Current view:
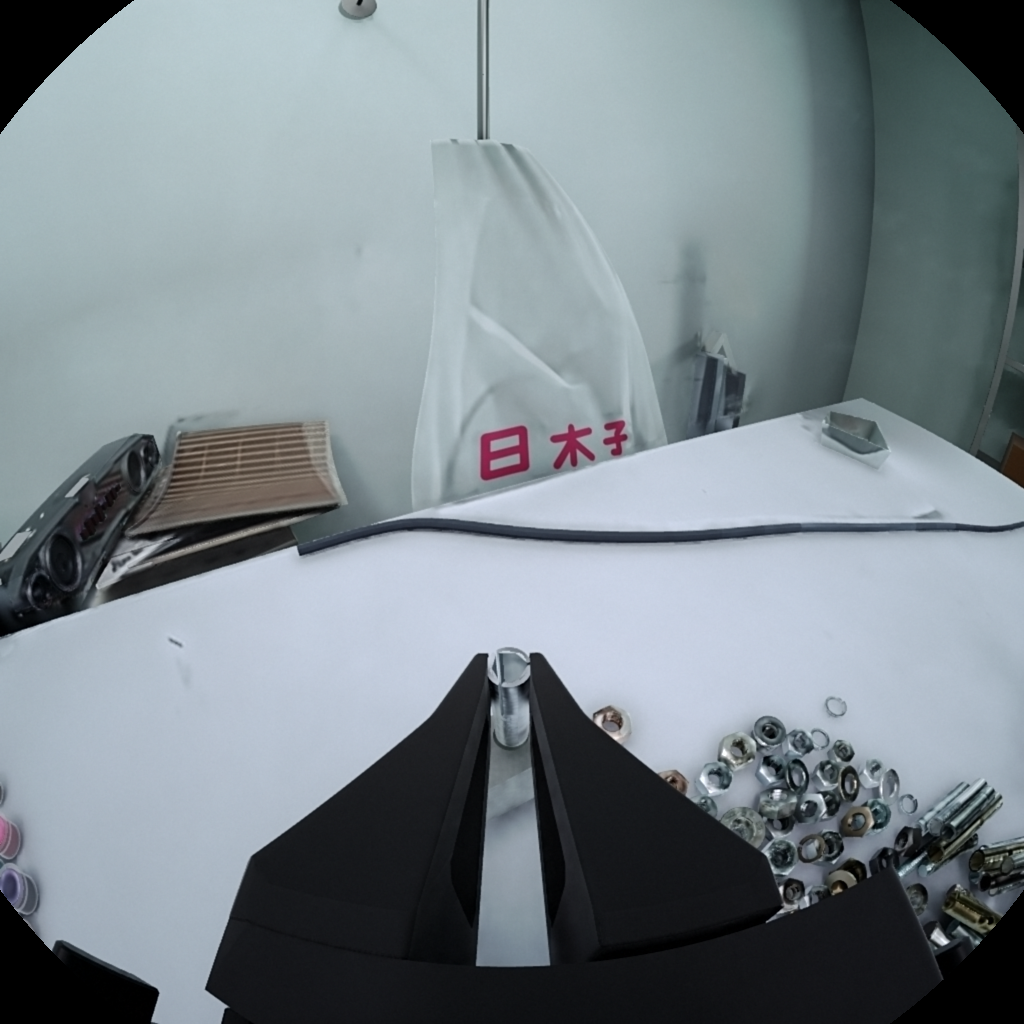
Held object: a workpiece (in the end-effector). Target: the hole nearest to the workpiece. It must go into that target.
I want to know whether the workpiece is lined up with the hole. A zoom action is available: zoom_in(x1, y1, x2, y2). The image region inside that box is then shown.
zoom_in(420, 620, 590, 790)
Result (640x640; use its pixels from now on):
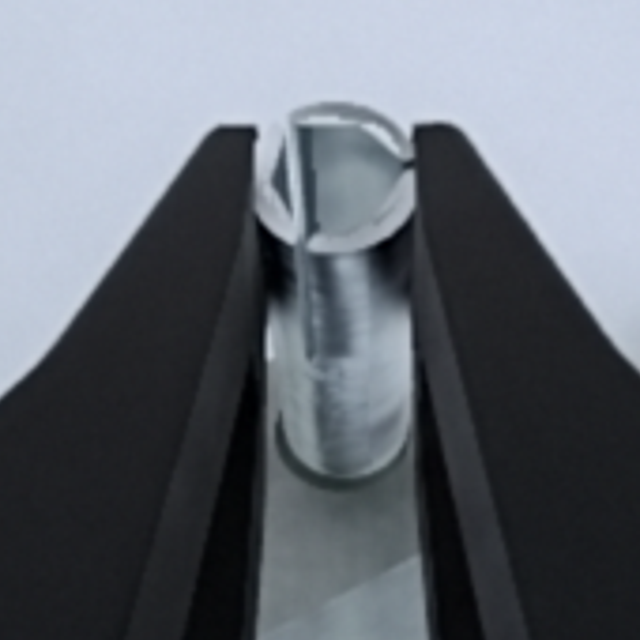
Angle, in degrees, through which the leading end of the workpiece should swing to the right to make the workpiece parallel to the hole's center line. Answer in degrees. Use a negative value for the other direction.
-1
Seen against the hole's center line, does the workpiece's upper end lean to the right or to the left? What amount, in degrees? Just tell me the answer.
left, 1°
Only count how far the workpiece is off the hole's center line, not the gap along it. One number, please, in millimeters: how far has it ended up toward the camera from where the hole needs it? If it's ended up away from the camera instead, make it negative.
+2.6 mm
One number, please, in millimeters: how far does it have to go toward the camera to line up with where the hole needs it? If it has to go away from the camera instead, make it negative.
-2.6 mm
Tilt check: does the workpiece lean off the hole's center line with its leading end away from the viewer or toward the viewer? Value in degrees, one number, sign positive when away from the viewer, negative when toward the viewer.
9
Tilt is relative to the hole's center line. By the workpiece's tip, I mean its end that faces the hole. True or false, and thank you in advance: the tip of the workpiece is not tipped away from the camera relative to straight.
False
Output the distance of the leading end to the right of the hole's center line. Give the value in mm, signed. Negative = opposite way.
0.4
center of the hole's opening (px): [341, 433]
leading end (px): [346, 420]
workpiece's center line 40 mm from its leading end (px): [336, 223]
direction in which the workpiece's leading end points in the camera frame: [0.02, 0.74, 0.68]
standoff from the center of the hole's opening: 7.5 mm
